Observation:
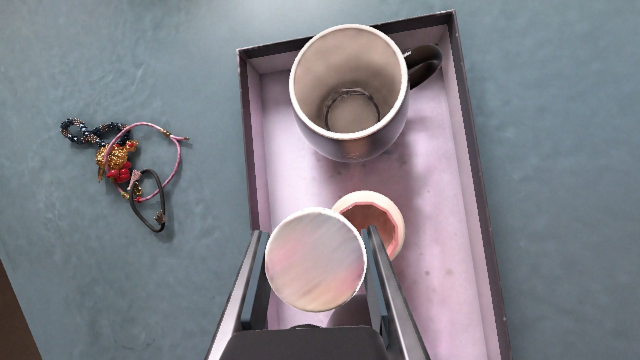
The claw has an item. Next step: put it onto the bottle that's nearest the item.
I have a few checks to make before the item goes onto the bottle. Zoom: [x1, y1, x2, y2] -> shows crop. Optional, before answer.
[160, 80, 440, 360]
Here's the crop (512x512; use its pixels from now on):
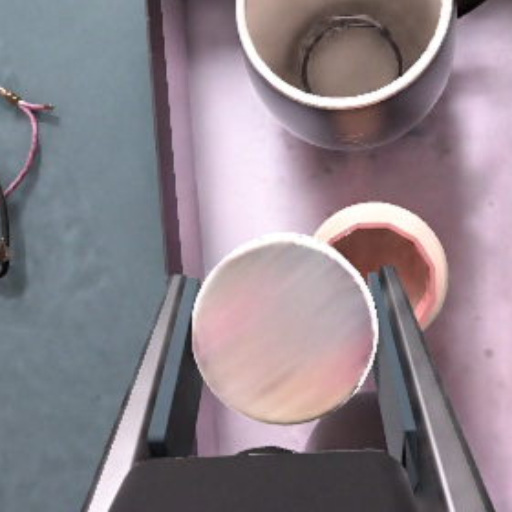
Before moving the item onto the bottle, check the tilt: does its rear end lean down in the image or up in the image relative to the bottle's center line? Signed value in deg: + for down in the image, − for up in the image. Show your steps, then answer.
Leading end at (285, 313)
10 mm back along its center line: (284, 322)
If it were straight, that would be at (278, 321)
The difference has a component of 0.9 px down in the image
At about 4.35 px/mm, that's 0.9 / 4.35 = 0.2 mm
Its rear end leans asin(0.2 / 10) = 1° that way, so its leading end points up in the image
Answer: 1
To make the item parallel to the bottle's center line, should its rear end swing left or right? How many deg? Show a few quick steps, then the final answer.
Leading end at (285, 313)
10 mm back along its center line: (284, 322)
If it were straight, that would be at (278, 321)
The difference has a component of 6.6 px right
At about 4.21 px/mm, that's 6.6 / 4.21 = 1.6 mm
Its rear end leans asin(1.6 / 10) = 9° that way, so its leading end points left
Answer: 9 deg left
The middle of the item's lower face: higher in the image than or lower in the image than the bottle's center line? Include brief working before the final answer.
Leading end at (285, 313), bottle at (374, 283)
Gap along the axis ≈ 20.4 mm
Pushed straight on, it lands at (297, 301)
Its miss has a component of 19.9 px down in the image
Scale that way ≈ 3.5 px/mm
Offset = 19.9 / 3.5 = 5.7 mm
Answer: lower
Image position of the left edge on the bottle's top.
(313, 281)
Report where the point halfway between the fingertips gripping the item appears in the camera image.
(285, 306)
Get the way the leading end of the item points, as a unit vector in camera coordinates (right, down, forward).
[0.00, 0.05, 1.00]
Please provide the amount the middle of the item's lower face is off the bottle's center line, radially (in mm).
22.9
